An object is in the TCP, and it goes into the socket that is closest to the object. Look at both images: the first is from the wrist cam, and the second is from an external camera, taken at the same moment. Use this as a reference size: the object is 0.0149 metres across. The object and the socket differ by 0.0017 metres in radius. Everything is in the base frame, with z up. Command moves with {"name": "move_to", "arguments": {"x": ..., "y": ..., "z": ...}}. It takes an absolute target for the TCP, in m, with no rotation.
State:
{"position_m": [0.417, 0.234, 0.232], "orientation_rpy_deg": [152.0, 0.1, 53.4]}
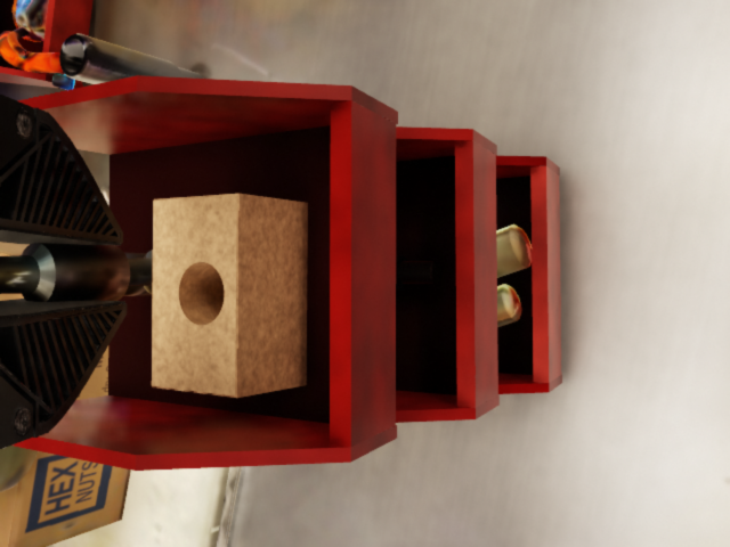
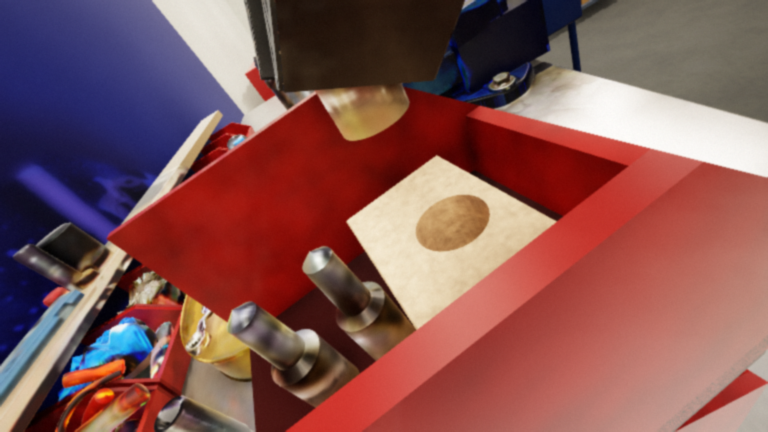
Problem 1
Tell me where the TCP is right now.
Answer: [0.417, 0.234, 0.232]

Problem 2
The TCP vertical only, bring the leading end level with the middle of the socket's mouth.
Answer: {"name": "move_to", "arguments": {"x": 0.417, "y": 0.234, "z": 0.202}}

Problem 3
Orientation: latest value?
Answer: [152.0, 0.1, 53.4]
